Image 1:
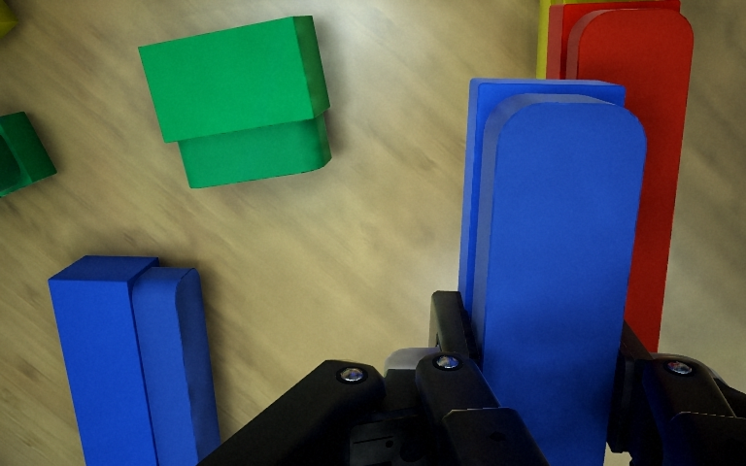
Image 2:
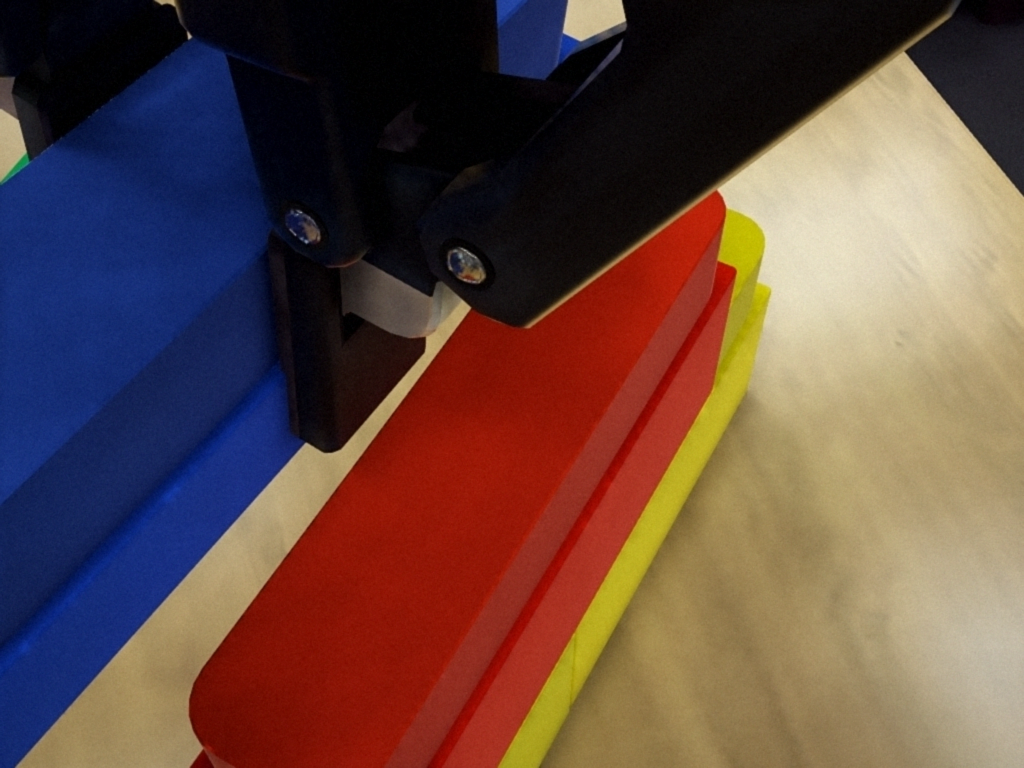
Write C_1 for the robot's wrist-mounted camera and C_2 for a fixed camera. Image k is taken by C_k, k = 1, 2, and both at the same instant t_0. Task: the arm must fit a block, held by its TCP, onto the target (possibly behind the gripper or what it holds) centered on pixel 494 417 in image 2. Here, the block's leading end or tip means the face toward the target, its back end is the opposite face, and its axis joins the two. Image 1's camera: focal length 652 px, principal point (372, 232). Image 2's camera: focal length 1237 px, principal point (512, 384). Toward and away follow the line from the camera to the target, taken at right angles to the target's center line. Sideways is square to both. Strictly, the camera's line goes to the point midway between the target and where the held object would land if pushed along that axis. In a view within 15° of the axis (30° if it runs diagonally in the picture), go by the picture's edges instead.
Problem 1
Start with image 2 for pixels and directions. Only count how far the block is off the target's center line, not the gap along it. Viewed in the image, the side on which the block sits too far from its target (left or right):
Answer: Left
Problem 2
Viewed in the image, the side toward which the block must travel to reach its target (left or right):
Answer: Right
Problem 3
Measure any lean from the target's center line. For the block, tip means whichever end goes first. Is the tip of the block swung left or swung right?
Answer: It's swung left.
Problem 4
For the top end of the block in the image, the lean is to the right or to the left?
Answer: right
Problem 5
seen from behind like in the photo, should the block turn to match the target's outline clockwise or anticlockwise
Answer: anticlockwise
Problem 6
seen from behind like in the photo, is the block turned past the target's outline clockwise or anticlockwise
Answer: clockwise
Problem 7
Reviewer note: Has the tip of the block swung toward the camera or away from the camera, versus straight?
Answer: The tip has swung 2.2° away from the camera.
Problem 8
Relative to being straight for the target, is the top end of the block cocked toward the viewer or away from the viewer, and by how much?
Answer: Toward the viewer, 2.2°
